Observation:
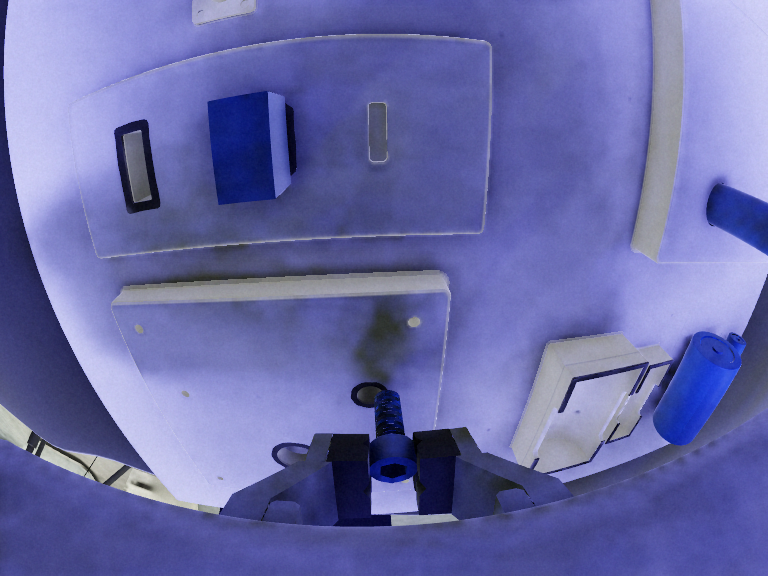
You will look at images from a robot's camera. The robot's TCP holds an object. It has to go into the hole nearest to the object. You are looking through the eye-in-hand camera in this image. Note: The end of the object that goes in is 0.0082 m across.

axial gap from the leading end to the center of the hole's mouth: 4.8 mm
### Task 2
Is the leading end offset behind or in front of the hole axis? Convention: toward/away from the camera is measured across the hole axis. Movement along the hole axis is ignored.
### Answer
in front
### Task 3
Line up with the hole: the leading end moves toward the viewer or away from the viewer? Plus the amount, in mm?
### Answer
away, 3.4 mm
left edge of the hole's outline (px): [356, 396]
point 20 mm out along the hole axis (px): [372, 443]
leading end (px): [386, 397]
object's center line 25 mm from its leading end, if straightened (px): [393, 463]
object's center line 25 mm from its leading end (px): [392, 461]
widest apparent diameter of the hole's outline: 26 px
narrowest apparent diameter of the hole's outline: 18 px
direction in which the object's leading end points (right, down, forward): [-0.05, -0.43, 0.90]
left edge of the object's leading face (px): [373, 398]
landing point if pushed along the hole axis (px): [385, 387]
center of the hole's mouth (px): [370, 395]
